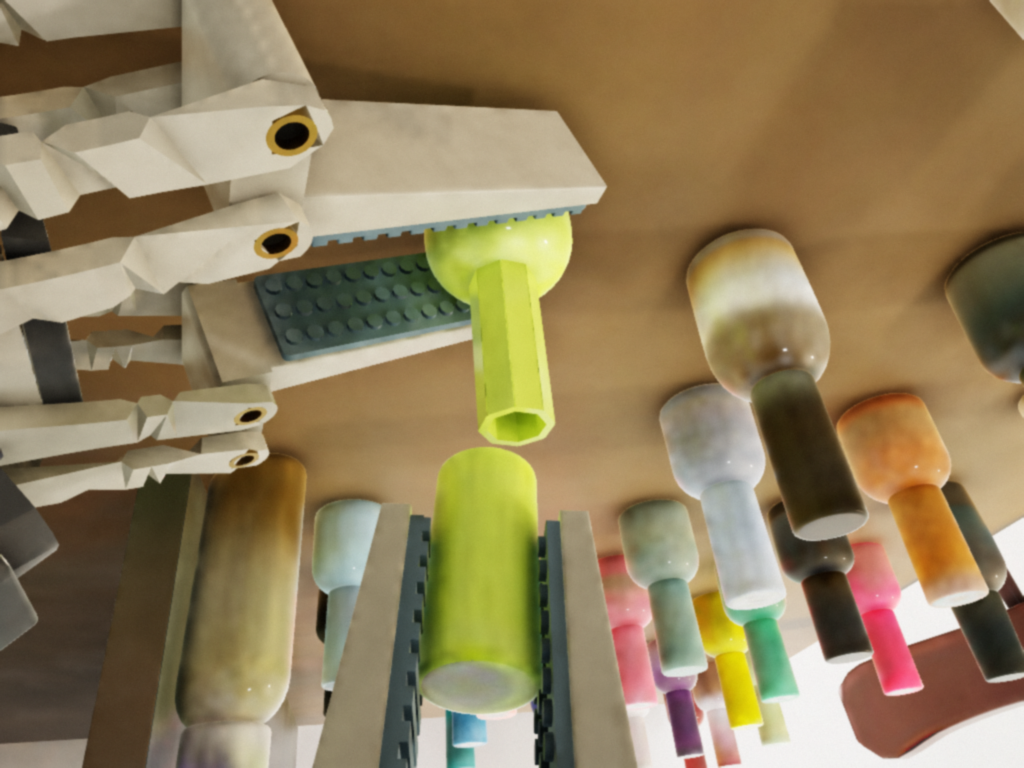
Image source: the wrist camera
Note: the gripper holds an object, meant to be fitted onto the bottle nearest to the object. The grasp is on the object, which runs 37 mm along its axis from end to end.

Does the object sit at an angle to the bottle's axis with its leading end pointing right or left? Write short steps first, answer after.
Leading end at (487, 478)
30 mm back along its center line: (480, 642)
If it were straight, that would be at (500, 660)
The difference has a component of 17.2 px left
At about 6.99 px/mm, that's 17.2 / 6.99 = 2.5 mm
Its back end leans asin(2.5 / 30) = 5° that way, so its leading end points right
So: Right
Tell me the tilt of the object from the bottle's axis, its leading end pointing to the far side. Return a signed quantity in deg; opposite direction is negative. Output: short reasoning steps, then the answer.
If it were straight, the object would be seen about 62° from end-on
It's seen about 49° from end-on
Its back end leans 62 - 49 = 13° to the near side, so its leading end points to the far side
So: 13
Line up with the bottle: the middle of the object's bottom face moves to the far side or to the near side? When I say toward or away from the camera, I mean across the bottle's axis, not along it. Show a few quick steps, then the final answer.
Leading end at (487, 478), bottle at (516, 427)
Gap along the axis ≈ 5.8 mm
Pushed straight on, it lands at (484, 448)
Its miss has a component of 18.1 px to the far side
Scale that way ≈ 2.98 px/mm
Offset = 18.1 / 2.98 = 6.1 mm
So: Near side
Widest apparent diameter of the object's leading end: 98 px
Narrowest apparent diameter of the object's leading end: 64 px
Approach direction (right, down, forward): [-0.09, -0.82, 0.57]
